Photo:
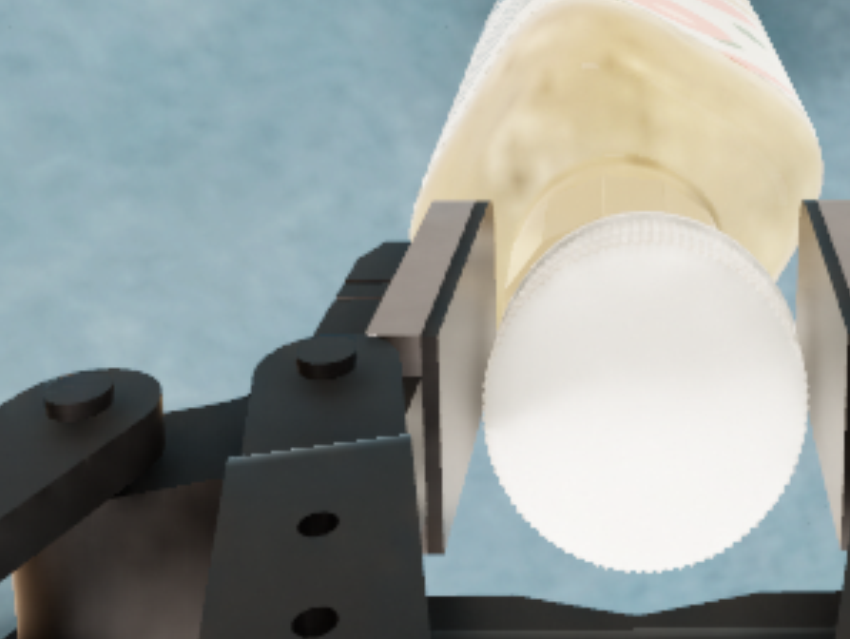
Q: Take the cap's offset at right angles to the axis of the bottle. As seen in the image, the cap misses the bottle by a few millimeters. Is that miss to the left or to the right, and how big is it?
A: To the right, 3 mm
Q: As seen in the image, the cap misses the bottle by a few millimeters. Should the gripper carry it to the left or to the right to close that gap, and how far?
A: To the left, 3 mm
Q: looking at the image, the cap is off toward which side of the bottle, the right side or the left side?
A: the right side
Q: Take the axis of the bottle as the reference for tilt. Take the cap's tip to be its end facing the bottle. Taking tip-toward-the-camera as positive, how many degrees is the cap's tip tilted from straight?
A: -15 degrees
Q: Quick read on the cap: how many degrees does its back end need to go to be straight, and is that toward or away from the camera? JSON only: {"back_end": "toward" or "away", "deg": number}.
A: {"back_end": "away", "deg": 15}
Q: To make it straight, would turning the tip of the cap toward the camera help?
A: Yes
